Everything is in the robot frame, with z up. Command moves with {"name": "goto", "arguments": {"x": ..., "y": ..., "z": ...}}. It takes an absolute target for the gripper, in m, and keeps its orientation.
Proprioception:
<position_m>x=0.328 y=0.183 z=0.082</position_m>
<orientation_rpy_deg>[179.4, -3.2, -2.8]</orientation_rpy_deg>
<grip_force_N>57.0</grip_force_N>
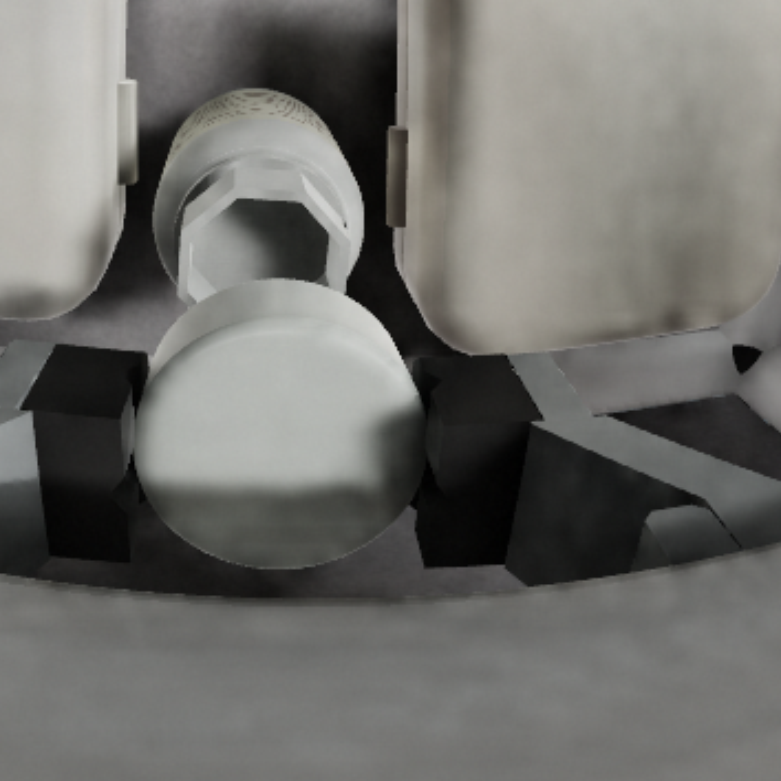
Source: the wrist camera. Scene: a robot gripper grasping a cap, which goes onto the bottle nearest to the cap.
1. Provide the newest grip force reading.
57.0 N
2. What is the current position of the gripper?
x=0.328 y=0.183 z=0.082
